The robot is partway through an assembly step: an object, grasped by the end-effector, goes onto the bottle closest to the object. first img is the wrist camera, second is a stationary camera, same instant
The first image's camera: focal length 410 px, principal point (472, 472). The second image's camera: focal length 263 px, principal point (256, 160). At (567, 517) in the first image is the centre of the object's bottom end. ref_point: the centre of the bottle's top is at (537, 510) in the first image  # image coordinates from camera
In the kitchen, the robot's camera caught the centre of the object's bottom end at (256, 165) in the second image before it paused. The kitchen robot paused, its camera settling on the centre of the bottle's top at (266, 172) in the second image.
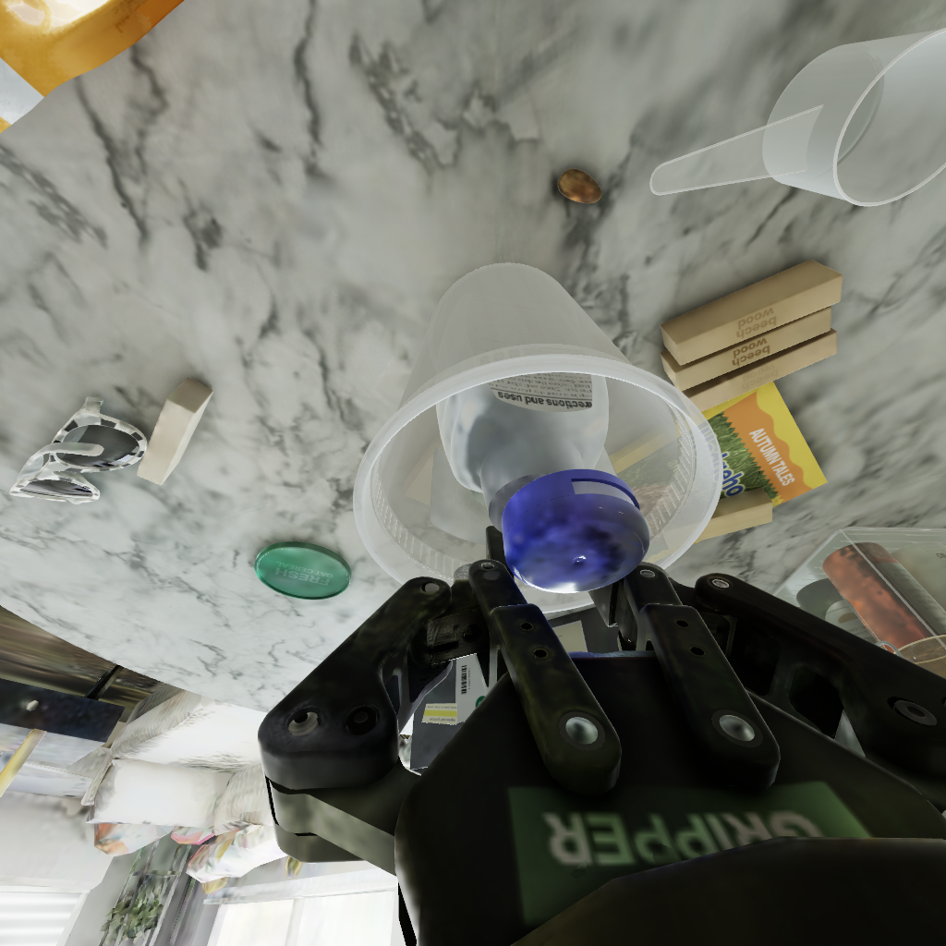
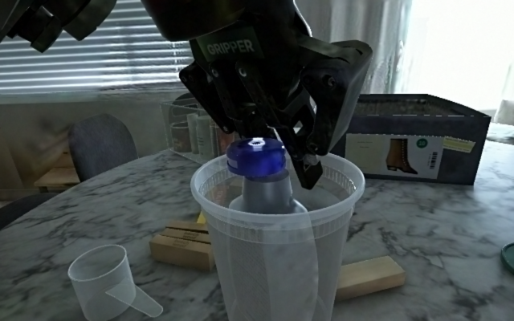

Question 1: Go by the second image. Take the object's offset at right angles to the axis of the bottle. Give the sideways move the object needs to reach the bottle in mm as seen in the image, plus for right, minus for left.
+6.3 mm

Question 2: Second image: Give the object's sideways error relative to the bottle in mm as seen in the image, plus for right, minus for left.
-6.3 mm
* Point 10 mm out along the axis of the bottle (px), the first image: (542, 535)
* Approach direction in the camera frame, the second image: [0.04, 0.94, 0.35]

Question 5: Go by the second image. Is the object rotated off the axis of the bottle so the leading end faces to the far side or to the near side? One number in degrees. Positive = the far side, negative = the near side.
-1
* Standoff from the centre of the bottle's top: 3.4 mm
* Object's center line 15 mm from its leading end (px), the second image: (255, 144)
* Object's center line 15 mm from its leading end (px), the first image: (578, 559)
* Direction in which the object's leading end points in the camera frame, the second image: [0.04, 0.94, 0.33]
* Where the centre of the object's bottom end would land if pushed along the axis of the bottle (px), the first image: (565, 508)
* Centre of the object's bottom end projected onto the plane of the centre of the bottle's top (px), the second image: (256, 170)

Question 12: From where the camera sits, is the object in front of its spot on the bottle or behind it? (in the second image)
behind
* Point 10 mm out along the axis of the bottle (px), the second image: (265, 158)

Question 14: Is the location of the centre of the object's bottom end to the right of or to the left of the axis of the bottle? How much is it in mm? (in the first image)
Right, 8.3 mm

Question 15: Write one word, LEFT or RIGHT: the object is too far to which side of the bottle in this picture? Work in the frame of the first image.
RIGHT

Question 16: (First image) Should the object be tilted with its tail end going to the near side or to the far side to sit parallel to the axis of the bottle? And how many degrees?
Near side, 1°
